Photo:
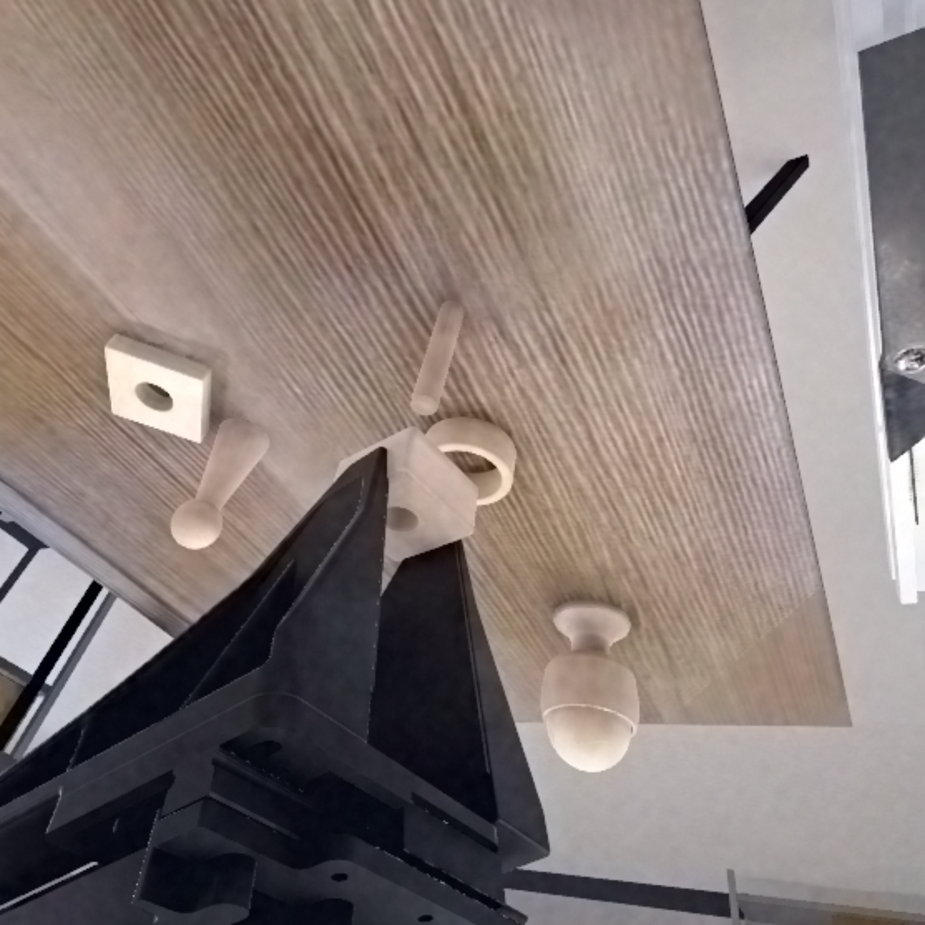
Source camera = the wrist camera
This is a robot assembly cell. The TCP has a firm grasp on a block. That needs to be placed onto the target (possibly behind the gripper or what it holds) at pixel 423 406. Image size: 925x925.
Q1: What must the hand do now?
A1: Swing the block's rear end 3° to the left and 3° away from the viewer, pivoting on its leading end. Shift the block 0.0017 m to the left and 0.0023 m toward the viewer. Then guide it straight on.
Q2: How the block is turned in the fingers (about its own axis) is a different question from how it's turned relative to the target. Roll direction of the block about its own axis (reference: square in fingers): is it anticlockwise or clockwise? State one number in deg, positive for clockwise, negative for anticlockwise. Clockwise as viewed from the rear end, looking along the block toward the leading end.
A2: -2
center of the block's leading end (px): (409, 475)
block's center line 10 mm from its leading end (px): (403, 503)
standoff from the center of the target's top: 0.0252 m
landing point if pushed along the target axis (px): (427, 412)
